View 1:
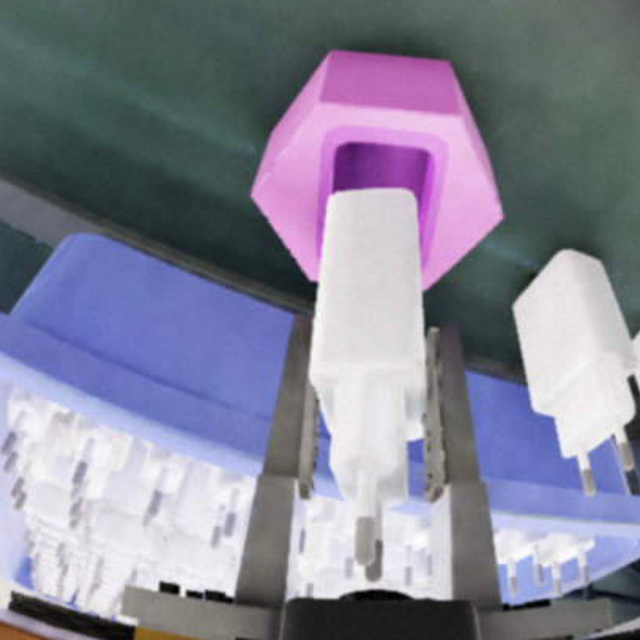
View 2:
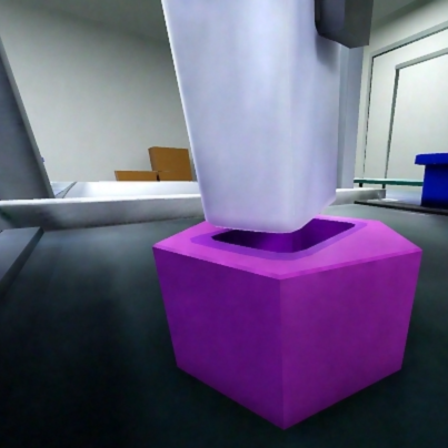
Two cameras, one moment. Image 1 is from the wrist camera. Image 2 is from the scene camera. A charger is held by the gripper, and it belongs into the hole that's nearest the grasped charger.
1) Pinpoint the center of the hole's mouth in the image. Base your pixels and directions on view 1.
(378,208)

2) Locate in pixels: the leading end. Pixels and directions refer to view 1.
(376,238)

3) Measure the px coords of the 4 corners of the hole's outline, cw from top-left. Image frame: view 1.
(333,138), (439,148), (416,268), (325,260)

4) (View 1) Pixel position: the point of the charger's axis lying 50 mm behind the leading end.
(373,392)

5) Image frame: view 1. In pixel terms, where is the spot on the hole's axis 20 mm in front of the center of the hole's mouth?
(376,255)

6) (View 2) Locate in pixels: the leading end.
(281,211)

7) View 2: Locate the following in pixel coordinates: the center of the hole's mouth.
(292,229)

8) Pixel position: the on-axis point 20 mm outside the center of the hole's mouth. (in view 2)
(292,159)

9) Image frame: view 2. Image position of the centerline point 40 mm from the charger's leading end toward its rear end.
(270,23)

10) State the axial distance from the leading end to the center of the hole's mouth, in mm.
6.4 mm

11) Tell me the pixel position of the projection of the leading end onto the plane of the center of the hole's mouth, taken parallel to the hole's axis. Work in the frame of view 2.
(282,233)

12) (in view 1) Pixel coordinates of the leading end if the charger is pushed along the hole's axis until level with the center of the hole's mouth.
(376,224)

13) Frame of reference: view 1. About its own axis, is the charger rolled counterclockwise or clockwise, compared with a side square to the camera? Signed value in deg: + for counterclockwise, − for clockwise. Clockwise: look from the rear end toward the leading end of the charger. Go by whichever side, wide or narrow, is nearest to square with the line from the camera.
+6

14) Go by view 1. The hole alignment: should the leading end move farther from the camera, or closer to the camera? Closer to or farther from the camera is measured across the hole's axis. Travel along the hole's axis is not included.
closer

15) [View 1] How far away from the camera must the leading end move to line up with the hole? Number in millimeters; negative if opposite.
-5.7

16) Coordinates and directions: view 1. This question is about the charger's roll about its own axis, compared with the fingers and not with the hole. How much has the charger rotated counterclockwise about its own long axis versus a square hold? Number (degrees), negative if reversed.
+8

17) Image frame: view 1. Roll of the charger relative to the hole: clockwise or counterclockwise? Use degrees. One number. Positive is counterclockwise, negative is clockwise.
+11

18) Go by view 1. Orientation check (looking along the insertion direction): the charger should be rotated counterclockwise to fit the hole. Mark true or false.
False

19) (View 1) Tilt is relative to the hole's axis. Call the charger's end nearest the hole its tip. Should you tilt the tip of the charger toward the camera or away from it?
away

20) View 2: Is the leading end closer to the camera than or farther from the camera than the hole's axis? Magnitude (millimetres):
closer, 4.8 mm
